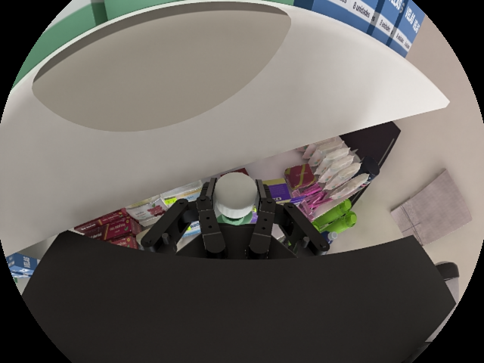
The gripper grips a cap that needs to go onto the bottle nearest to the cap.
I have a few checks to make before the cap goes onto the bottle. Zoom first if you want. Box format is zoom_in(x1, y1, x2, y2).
zoom_in(180, 180, 280, 280)
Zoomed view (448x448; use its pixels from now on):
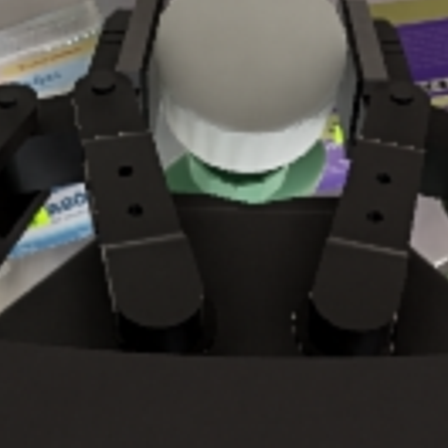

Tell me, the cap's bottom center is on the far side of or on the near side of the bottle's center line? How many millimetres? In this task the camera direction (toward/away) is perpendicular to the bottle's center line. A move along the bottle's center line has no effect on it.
12.5 mm to the near side

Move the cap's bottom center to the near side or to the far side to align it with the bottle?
Far side

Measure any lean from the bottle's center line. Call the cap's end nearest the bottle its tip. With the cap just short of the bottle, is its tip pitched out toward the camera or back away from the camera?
Back away from the camera
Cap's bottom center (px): [247, 93]
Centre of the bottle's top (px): [241, 135]
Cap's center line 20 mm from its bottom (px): [250, 66]
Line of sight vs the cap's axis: 18°
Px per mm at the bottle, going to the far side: 2.7
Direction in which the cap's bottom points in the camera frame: [-0.08, 0.42, 0.90]

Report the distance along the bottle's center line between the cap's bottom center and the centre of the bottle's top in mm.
Hard to tell at this size: probably 57 to 84 mm. A closer look would help.
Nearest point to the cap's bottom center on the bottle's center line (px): [249, 49]
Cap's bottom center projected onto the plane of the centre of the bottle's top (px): [239, 170]
